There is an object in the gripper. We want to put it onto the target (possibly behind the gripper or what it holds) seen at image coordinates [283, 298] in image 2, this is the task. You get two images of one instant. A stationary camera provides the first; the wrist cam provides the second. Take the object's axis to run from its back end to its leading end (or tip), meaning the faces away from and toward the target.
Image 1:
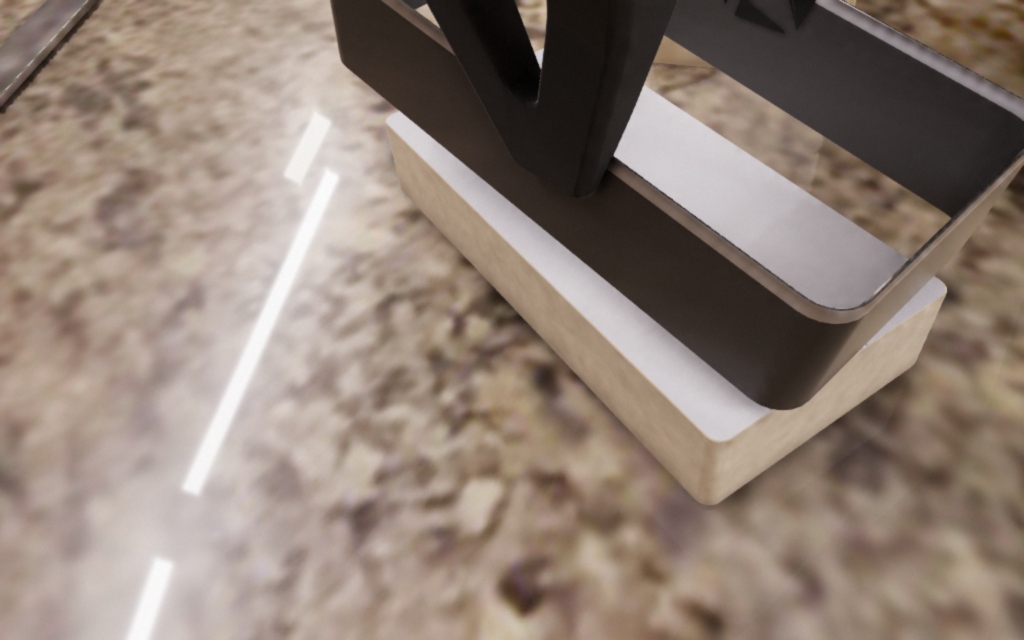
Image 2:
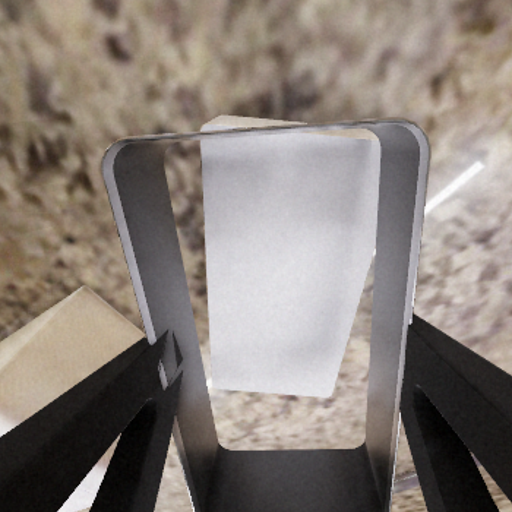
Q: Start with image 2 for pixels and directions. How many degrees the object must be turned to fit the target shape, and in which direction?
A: 9° clockwise

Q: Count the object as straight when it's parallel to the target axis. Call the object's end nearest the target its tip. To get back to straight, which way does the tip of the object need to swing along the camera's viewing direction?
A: Toward the camera

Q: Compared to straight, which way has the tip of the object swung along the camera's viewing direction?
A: Away from the camera

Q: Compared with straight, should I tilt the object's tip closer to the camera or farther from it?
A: Closer to the camera.
